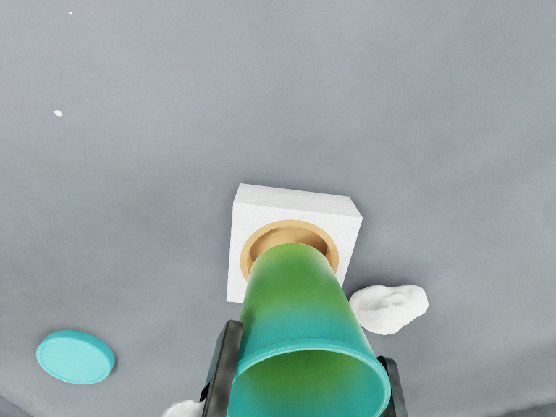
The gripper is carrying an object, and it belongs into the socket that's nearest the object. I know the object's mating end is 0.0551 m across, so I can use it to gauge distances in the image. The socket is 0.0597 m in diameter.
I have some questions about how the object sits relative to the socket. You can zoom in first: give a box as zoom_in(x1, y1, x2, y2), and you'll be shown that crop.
zoom_in(110, 107, 420, 417)
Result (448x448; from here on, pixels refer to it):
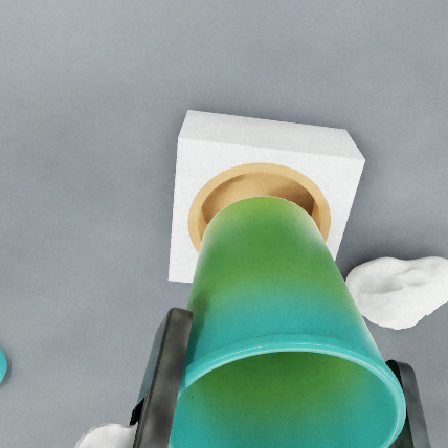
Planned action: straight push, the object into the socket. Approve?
No. Move the object 2.4 mm away from the viewer. Then guide it straight in.
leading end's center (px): (260, 243)
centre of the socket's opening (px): (259, 226)
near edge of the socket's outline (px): (255, 172)
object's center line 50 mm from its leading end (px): (272, 342)
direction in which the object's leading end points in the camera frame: [-0.03, -0.43, 0.90]
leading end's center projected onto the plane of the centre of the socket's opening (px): (259, 221)
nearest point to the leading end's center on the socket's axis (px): (260, 247)
